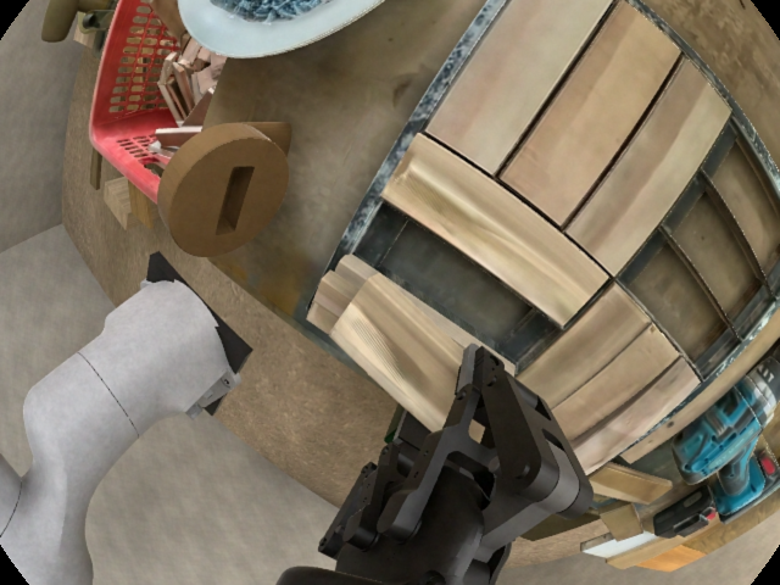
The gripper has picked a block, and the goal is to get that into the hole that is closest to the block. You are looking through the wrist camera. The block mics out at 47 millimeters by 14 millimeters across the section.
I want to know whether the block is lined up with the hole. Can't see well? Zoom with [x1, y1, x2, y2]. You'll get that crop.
[200, 110, 520, 430]
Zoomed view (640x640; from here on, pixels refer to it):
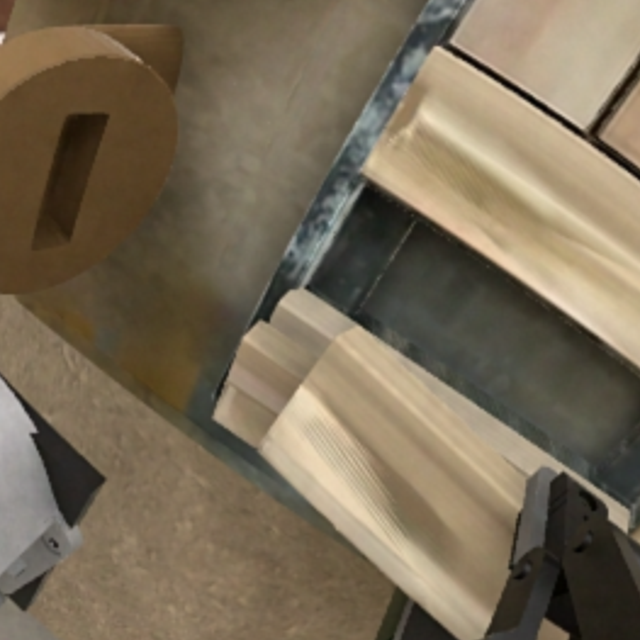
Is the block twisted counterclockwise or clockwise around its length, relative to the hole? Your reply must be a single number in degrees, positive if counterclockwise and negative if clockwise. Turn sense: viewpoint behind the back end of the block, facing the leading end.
-4
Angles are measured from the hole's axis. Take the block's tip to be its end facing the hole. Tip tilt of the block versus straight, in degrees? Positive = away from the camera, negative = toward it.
-4°
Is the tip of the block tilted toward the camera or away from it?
toward
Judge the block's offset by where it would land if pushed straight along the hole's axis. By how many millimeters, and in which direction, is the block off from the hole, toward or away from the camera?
25 mm away from the camera
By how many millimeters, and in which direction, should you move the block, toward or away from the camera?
25 mm toward the camera
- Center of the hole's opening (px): (67,184)
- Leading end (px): (304,389)
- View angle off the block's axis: 78 deg
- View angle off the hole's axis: 46 deg
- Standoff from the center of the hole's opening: 9.3 cm
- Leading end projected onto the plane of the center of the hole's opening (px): (120,203)
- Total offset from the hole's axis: 2.7 cm
